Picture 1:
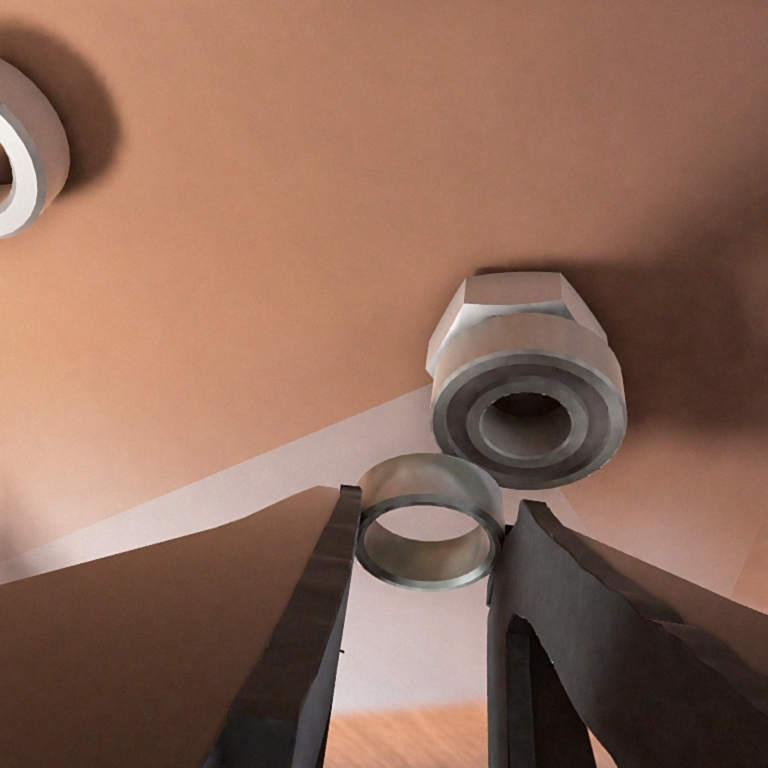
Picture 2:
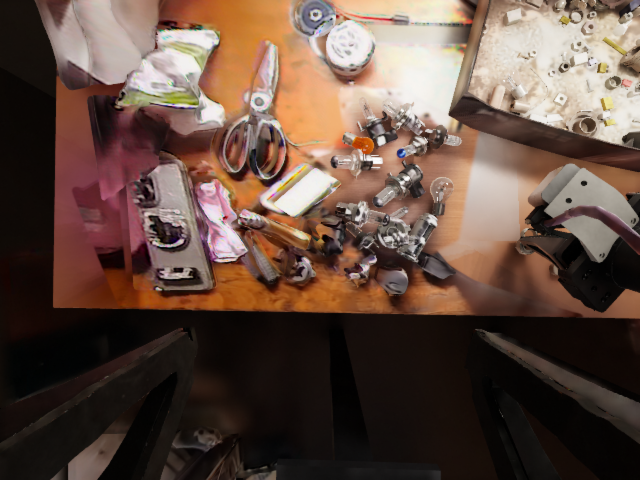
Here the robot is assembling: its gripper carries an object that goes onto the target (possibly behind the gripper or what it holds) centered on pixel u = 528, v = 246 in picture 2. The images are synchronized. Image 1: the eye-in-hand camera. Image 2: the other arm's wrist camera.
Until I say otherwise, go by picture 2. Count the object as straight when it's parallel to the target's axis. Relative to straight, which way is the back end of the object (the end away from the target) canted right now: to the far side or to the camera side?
Camera side

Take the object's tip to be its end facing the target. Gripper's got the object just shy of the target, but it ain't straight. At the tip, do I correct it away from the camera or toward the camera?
Toward

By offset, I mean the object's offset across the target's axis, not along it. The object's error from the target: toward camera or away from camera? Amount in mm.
Toward camera, 2 mm.

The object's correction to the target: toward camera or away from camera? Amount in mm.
Away from camera, 2 mm.

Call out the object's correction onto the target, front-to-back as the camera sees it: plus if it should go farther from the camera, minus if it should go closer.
+2 mm

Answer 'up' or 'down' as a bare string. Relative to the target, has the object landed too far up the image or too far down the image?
up

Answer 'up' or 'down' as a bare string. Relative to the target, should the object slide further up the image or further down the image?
down

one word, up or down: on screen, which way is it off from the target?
up

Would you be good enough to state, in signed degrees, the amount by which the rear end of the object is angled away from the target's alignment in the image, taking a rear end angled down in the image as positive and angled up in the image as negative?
+3°

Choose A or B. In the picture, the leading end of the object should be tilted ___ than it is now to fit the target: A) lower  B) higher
A
